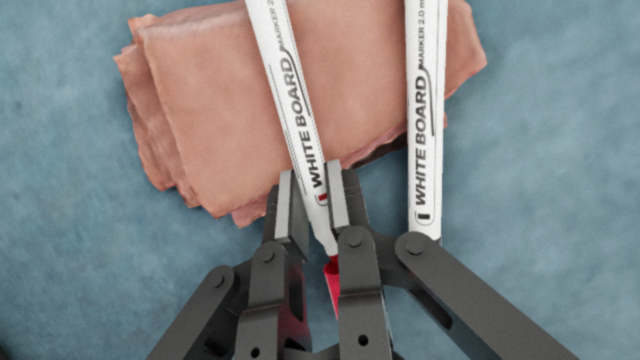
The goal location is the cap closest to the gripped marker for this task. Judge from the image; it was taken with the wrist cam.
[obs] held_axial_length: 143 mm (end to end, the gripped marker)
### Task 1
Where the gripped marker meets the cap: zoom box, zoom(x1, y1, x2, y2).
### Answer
zoom(290, 200, 390, 300)
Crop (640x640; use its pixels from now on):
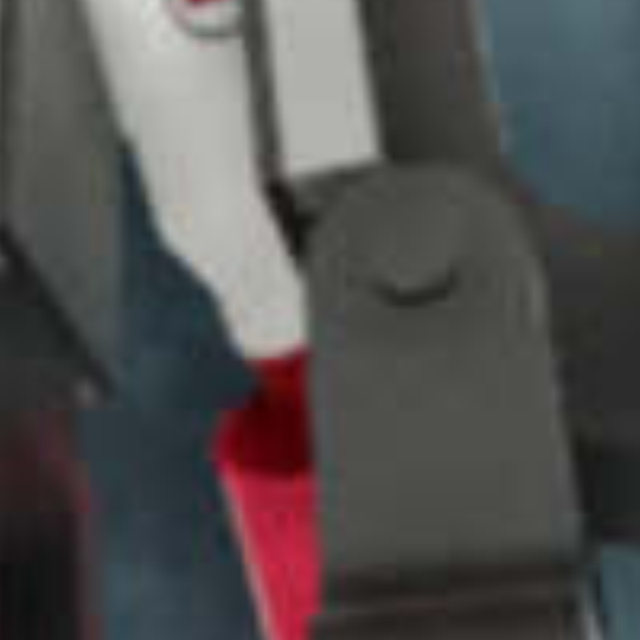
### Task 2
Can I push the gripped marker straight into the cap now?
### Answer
Yes. It's lined up and straight, so guide it straight in.
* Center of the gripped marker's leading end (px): (291, 398)
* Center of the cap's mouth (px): (303, 424)
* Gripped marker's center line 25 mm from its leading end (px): (215, 117)
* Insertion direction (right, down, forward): [0.26, 0.93, 0.27]
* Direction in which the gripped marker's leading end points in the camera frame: [0.24, 0.93, 0.28]
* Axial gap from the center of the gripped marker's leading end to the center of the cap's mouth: 1 mm
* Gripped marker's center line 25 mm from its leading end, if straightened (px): (209, 116)
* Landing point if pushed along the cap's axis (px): (295, 413)
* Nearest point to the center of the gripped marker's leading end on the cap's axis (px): (299, 409)
